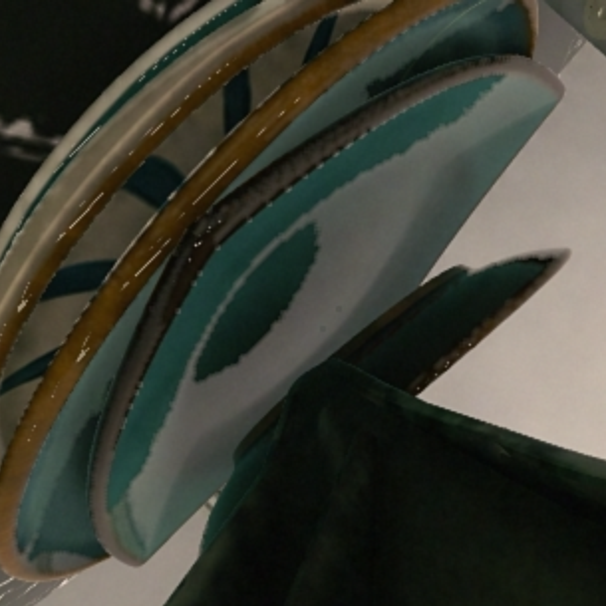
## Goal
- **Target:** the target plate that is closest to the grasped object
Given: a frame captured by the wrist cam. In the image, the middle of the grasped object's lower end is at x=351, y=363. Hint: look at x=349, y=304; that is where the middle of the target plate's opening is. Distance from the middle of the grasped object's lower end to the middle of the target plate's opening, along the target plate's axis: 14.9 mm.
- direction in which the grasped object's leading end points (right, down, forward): [-0.64, -0.77, 0.04]
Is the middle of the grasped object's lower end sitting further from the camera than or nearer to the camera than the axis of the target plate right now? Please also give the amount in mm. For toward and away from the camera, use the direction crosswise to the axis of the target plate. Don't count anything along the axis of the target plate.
Hard to tell from this view: probably between 1.0 mm further and 16.0 mm further. A closer look or another angle would help.
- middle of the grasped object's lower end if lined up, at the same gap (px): x=378, y=333
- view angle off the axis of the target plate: 78°
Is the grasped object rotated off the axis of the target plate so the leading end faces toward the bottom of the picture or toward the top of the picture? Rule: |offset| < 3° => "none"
up
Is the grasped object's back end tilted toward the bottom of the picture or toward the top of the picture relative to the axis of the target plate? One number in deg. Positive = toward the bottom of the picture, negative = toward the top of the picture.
+5
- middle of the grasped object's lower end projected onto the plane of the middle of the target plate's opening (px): x=323, y=335
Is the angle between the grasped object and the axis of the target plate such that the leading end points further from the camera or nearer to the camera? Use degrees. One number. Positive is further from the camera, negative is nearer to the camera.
-1
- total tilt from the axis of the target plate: 6°
